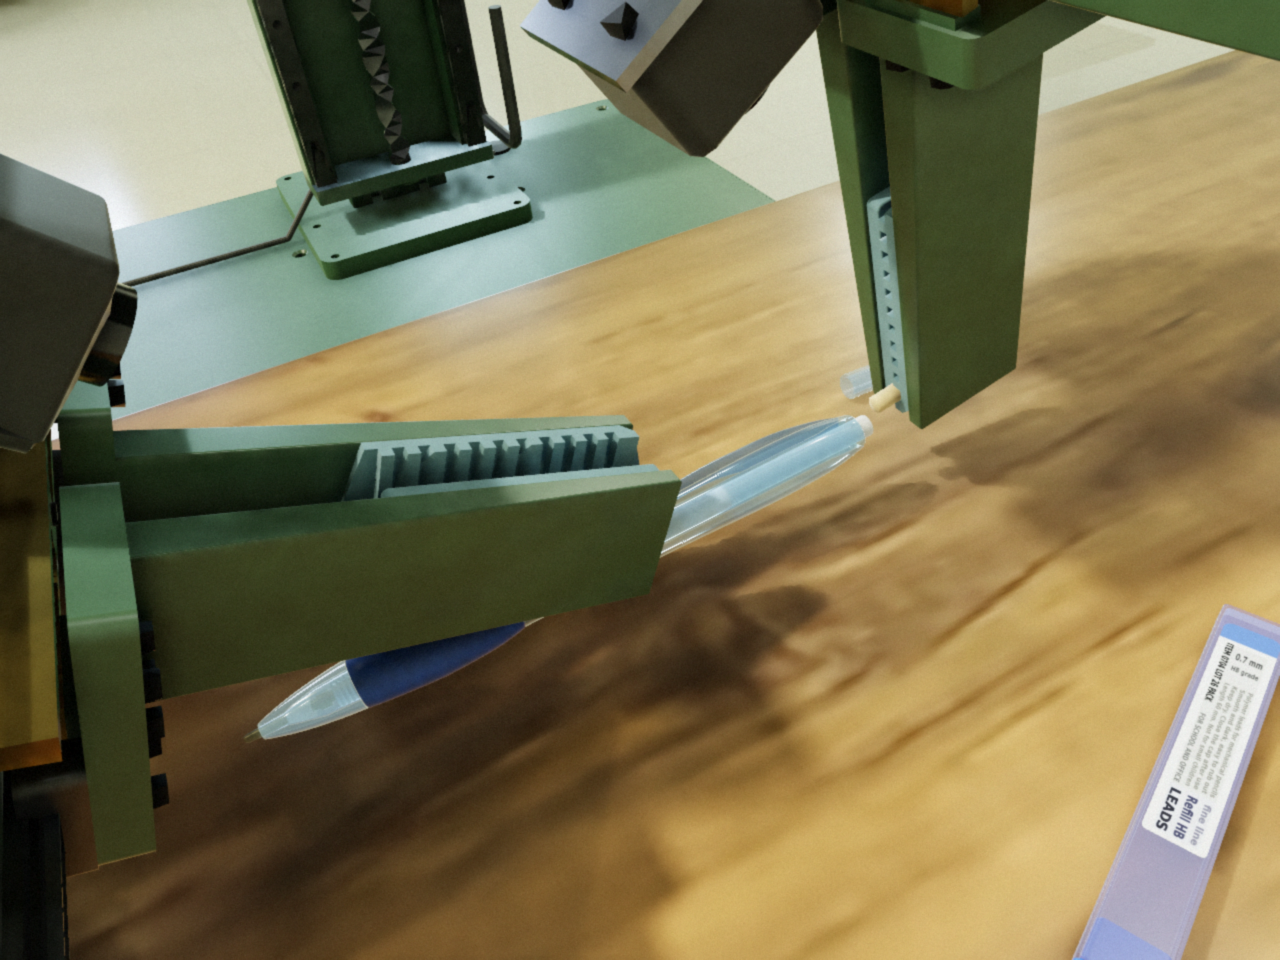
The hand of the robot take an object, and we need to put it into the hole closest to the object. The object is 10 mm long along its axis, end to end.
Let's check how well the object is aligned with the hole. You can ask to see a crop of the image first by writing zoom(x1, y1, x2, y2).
zoom(840, 350, 940, 450)
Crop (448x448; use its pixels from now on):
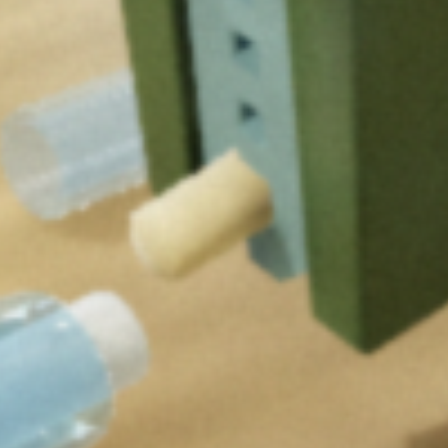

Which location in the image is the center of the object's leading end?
(152, 249)

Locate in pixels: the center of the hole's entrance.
(119, 335)

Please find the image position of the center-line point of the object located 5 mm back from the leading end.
(243, 192)

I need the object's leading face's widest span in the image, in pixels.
83

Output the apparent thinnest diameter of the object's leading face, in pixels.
35

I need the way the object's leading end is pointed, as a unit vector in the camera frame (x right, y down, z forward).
[-0.84, 0.51, -0.18]

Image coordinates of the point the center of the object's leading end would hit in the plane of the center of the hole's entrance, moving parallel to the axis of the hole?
(96, 277)

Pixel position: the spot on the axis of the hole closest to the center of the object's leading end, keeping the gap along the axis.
(175, 307)

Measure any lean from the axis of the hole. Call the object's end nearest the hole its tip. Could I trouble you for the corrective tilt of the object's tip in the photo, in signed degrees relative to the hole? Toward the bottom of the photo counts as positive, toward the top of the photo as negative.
-5.0°

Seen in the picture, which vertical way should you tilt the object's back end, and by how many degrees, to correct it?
Down, 5.0°

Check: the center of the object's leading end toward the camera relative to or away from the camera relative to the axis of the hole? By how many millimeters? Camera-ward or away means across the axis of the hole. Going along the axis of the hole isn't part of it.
1 mm toward

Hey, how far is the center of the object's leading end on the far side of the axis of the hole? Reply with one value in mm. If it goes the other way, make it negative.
-1
